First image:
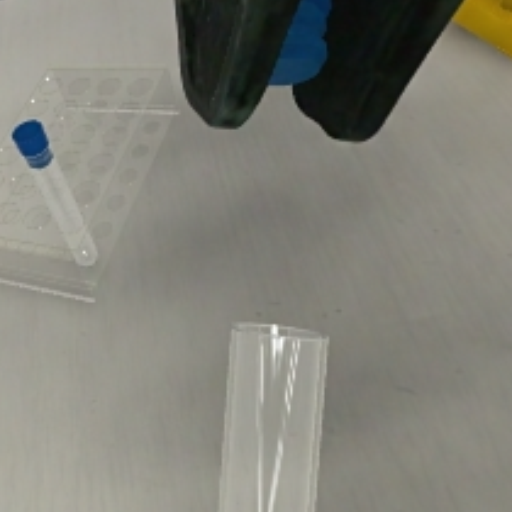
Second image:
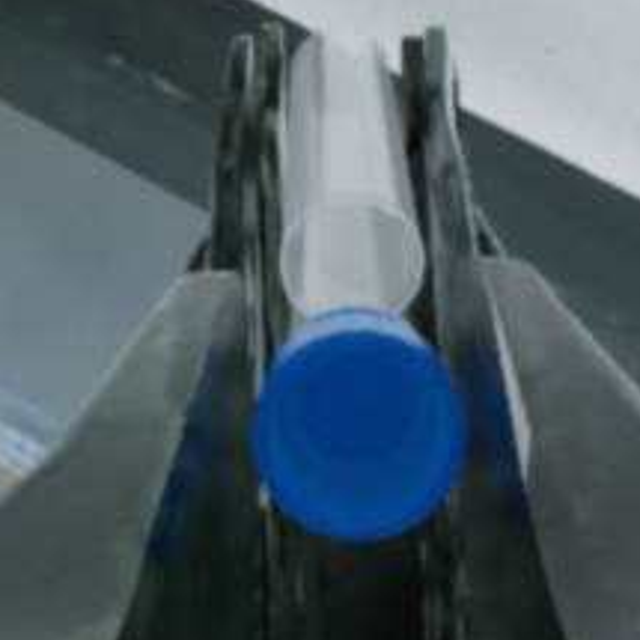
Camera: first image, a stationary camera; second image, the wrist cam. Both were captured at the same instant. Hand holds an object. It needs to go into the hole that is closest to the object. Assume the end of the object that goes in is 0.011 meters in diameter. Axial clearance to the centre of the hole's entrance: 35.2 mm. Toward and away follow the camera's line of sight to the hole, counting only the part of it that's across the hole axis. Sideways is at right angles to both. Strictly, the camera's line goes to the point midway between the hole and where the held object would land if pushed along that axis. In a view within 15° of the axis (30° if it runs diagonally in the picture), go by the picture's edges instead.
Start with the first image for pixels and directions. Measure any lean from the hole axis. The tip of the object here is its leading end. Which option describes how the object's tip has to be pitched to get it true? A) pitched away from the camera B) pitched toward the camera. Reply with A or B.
A
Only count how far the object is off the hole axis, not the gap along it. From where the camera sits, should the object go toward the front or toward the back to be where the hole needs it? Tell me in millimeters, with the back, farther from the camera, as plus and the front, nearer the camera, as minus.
-2.1 mm
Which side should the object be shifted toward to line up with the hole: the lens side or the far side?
the lens side
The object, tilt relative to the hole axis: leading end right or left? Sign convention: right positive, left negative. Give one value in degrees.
5
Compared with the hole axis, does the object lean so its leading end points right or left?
Right
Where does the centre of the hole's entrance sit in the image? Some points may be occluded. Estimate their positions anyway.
(278,330)
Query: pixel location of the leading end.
(283,72)
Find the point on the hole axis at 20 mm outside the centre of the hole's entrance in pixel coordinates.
(290,180)
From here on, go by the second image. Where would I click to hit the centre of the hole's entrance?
(352,262)
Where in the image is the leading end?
(355,382)
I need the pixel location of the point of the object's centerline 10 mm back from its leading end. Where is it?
(357,413)
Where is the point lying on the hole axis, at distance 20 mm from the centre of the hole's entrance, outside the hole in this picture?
(357,344)
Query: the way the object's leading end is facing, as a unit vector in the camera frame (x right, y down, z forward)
[-0.01, -0.09, 1.00]
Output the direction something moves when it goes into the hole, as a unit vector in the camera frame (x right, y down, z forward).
[-0.02, -0.26, 0.97]
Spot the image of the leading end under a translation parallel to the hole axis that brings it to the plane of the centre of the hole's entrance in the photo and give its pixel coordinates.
(346,230)
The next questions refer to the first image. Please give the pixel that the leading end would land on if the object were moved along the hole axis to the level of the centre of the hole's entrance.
(264,326)
